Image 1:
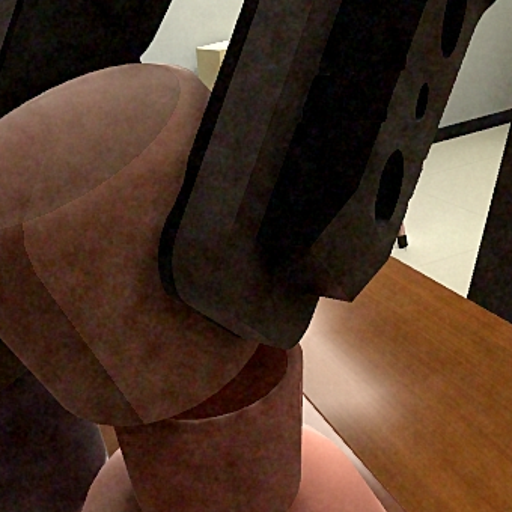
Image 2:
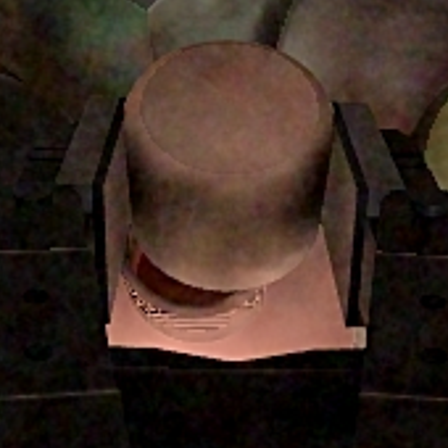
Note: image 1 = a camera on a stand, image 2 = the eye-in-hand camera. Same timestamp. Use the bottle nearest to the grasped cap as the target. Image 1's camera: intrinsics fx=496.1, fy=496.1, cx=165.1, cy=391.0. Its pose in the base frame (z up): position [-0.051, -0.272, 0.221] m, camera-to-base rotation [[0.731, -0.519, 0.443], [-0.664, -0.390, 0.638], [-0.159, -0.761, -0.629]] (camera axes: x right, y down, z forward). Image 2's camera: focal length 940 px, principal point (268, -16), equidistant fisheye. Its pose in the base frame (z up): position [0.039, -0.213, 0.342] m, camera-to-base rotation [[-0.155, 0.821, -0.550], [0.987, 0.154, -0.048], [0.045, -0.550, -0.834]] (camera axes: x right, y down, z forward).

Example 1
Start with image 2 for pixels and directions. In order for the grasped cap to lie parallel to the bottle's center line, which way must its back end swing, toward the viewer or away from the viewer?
Toward

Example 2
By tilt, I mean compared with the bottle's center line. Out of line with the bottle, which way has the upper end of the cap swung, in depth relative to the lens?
Away from the lens

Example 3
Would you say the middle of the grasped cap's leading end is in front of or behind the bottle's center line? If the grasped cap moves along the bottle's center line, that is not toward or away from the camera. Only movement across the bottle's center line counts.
Behind

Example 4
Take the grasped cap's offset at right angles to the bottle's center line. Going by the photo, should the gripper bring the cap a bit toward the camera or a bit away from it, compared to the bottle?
A bit toward the camera, 2.6 mm.
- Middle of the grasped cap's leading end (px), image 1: (150, 324)
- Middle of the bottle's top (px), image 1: (198, 359)
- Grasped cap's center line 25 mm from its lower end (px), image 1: (63, 164)
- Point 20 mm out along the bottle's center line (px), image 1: (179, 228)
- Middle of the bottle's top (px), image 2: (194, 236)
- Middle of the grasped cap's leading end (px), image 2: (225, 210)
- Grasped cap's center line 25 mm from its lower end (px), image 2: (229, 116)
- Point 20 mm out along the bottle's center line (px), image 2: (191, 198)
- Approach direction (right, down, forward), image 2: [-0.05, 0.55, 0.83]
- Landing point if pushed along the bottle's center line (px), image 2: (225, 222)
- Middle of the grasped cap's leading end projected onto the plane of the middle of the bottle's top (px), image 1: (158, 360)
